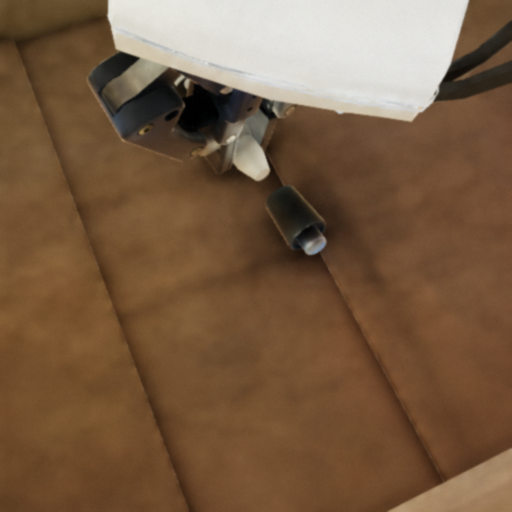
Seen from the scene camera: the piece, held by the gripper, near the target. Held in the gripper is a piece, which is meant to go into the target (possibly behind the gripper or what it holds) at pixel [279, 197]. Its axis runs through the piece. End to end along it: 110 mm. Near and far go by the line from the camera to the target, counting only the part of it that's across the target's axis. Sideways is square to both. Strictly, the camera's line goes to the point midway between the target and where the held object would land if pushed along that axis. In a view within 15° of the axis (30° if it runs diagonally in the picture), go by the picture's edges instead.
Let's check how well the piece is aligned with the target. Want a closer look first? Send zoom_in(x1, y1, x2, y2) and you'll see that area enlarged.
zoom_in(210, 130, 320, 240)
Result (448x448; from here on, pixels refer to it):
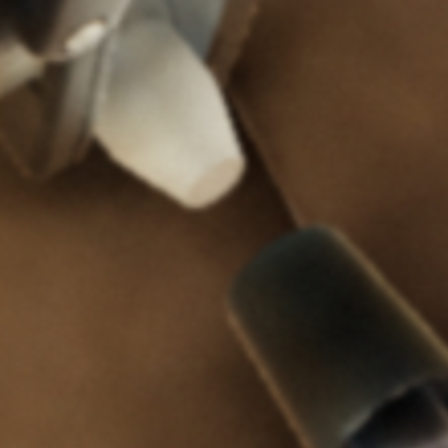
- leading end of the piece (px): (215, 182)
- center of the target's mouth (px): (284, 275)
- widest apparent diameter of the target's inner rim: 133 px
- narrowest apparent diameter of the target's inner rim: 61 px
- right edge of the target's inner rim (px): (338, 234)

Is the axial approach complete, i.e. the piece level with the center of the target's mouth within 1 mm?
no
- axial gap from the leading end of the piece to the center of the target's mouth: 14.4 mm
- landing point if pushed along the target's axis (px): (283, 274)

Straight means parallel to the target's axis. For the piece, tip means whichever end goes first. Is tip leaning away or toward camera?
away

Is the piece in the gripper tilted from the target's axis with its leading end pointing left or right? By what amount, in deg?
2° right

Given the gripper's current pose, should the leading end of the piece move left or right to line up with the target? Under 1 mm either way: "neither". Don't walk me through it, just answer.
neither
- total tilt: 7°
